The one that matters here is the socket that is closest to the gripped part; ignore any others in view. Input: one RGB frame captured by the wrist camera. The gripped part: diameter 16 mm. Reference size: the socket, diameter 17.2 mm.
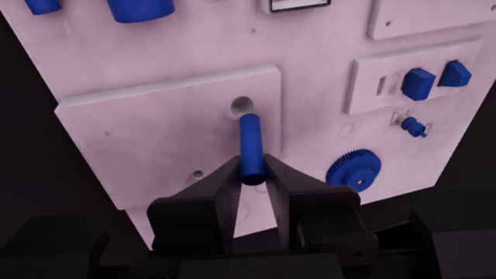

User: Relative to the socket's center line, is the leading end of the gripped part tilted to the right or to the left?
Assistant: right

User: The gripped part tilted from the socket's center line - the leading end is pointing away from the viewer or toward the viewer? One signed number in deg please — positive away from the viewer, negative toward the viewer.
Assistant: -11

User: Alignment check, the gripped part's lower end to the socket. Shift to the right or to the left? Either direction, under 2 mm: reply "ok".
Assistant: ok

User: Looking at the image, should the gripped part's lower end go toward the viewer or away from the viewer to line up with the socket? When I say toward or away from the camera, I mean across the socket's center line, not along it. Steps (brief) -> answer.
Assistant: Leading end at [249, 120], socket at [242, 106]
Gap along the axis ≈ 7.1 mm
Pushed straight in, it lands at [247, 115]
Its miss has a component of 10.3 px away from the viewer
Scale that way ≈ 1.1 px/mm
Offset = 10.3 / 1.1 = 9.4 mm
=> toward
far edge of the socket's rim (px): [245, 115]
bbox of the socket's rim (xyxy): [230, 96, 253, 116]
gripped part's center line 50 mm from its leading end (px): [253, 180]
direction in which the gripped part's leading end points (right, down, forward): [-0.04, -0.80, 0.61]
